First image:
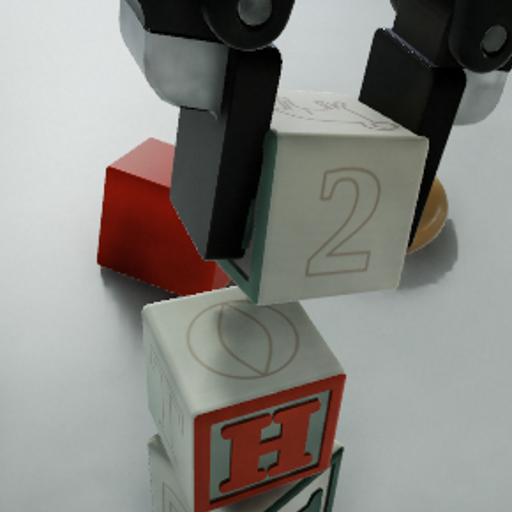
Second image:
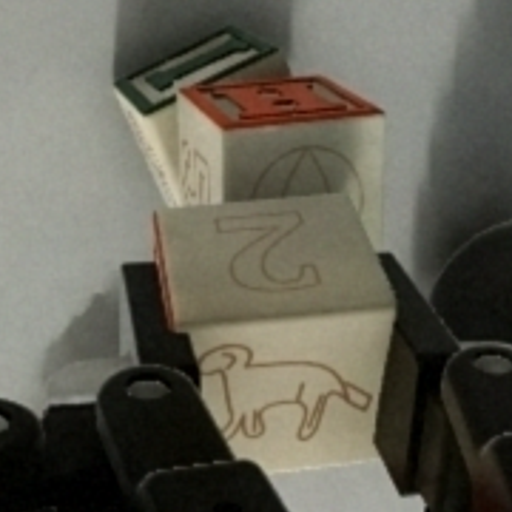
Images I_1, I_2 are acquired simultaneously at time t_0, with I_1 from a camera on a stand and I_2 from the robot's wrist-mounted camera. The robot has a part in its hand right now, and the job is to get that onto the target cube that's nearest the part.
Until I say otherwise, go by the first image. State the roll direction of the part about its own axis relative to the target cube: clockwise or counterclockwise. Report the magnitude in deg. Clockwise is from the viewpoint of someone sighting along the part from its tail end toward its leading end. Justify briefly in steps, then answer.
Across its leading end, its midline runs from (219, 271) to (360, 258)
Matched to the target cube, that would run from (218, 270) to (362, 259)
So it's rolled about 2° counterclockwise
Answer: 2° counterclockwise

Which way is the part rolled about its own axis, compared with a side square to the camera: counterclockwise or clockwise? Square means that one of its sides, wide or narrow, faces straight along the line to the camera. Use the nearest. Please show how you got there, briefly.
Across its leading end, its midline runs from (219, 271) to (360, 258)
Square to the camera, that would run from (214, 252) to (372, 276)
So it's rolled about 31° counterclockwise
Answer: counterclockwise

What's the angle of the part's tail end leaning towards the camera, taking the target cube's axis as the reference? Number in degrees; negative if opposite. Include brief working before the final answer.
Leading end at (294, 264)
30 mm back along its center line: (317, 112)
If it were straight, that would be at (309, 126)
The difference has a component of 20.0 px farther from the camera
At about 2.77 px/mm, that's 20.0 / 2.77 = 7.2 mm
Its tail end leans asin(7.2 / 30) = 14° that way, so its leading end points closer to the camera
Answer: -14

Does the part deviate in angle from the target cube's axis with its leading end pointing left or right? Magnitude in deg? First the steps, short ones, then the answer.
Leading end at (294, 264)
30 mm back along its center line: (317, 112)
If it were straight, that would be at (309, 126)
The difference has a component of 7.6 px right
At about 5.83 px/mm, that's 7.6 / 5.83 = 1.3 mm
Its tail end leans asin(1.3 / 30) = 2° that way, so its leading end points left
Answer: 2° left

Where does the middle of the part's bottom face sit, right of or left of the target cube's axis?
right

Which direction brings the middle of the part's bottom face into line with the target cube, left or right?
left

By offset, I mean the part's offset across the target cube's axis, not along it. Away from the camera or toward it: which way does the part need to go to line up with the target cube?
toward

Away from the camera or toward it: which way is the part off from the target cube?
away

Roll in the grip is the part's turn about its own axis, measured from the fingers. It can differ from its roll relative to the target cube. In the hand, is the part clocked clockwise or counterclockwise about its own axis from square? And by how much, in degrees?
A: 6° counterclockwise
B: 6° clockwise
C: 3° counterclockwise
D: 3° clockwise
C
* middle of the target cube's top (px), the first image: (243, 337)
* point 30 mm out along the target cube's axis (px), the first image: (250, 205)
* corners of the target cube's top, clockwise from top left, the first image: (139, 302), (283, 272), (350, 373), (193, 419)
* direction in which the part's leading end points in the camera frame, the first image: [-0.20, 0.87, 0.45]
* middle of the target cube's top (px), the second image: (307, 207)
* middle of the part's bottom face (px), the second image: (250, 277)
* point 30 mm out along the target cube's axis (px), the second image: (380, 271)
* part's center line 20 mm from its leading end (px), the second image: (272, 353)
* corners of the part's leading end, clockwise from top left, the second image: (150, 205), (349, 188), (339, 340), (156, 358)
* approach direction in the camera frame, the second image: [-0.16, -0.20, 0.97]
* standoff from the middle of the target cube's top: 8.9 mm
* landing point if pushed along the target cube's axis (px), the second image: (233, 257)
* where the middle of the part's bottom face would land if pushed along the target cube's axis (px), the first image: (290, 298)

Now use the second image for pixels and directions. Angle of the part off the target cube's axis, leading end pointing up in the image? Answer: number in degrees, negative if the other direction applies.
12

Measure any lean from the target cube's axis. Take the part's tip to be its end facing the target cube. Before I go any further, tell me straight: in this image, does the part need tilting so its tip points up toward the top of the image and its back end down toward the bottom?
No
